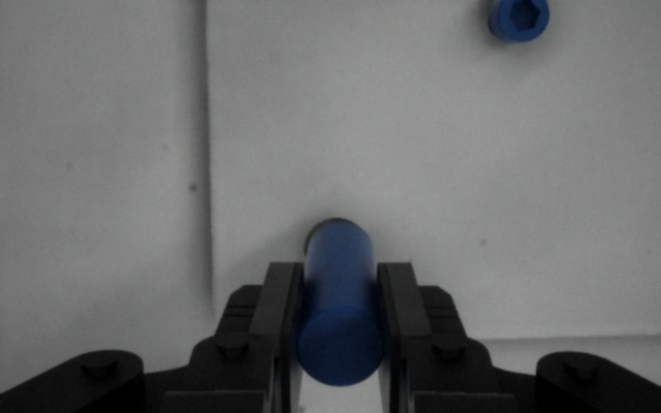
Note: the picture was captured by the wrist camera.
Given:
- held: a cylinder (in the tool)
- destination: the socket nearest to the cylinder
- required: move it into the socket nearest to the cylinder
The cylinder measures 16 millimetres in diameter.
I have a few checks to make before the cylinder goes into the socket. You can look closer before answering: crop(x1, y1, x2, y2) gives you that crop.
crop(210, 190, 420, 400)
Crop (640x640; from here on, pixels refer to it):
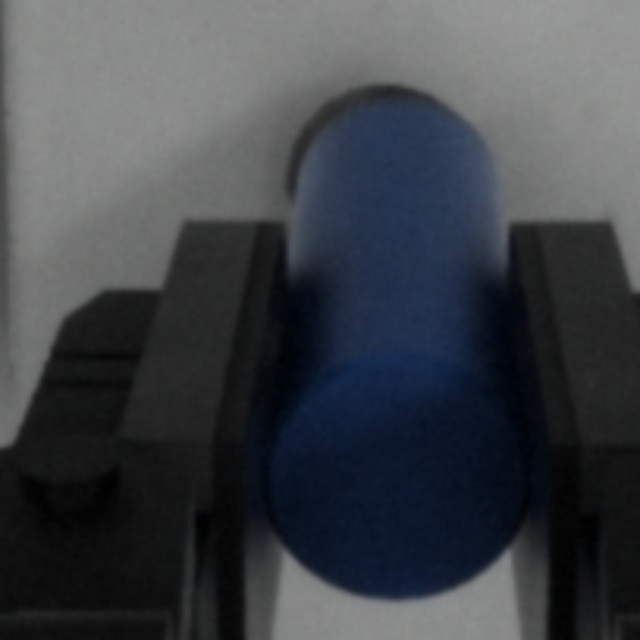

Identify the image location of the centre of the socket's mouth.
[384, 183]

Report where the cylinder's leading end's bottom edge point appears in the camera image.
[398, 284]

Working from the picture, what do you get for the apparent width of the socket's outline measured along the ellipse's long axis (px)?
198

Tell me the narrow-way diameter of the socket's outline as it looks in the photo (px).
192

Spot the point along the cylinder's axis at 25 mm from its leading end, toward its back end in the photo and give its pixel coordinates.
[398, 314]

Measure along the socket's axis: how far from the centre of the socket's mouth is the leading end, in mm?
Hard to tell from nearly end-on: roughly 1 to 22 mm. A look from the side would settle it.

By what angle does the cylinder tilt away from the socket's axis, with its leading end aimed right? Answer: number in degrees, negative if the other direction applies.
5

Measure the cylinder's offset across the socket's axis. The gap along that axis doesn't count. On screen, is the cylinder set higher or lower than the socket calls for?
higher

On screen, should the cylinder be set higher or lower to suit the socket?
lower

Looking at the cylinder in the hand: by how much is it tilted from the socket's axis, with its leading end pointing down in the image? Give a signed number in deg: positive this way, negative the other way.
-9
